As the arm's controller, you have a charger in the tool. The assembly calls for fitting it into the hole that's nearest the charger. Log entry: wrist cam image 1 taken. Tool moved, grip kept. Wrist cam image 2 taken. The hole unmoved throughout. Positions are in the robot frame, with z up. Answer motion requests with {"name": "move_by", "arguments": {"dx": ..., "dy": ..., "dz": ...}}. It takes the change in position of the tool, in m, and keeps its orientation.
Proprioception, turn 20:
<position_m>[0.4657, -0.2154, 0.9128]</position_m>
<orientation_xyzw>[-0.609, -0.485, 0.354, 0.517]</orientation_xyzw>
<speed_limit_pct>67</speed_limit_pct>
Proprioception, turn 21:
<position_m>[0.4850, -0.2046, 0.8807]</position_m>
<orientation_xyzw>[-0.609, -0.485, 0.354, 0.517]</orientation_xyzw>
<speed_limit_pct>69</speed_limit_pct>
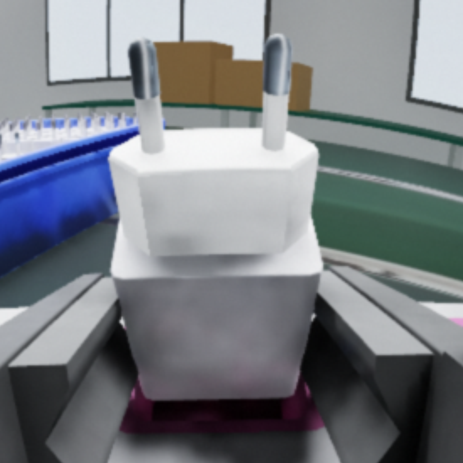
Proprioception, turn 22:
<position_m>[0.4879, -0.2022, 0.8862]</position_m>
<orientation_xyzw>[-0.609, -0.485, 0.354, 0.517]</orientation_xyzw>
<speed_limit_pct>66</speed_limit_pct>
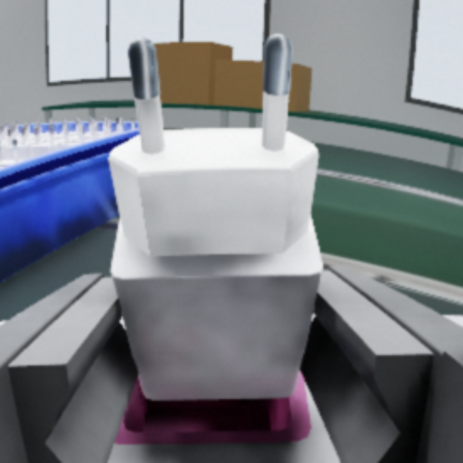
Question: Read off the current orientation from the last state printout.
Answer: [-0.609, -0.485, 0.354, 0.517]
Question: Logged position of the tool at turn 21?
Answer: [0.4850, -0.2046, 0.8807]
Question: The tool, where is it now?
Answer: [0.4879, -0.2022, 0.8862]
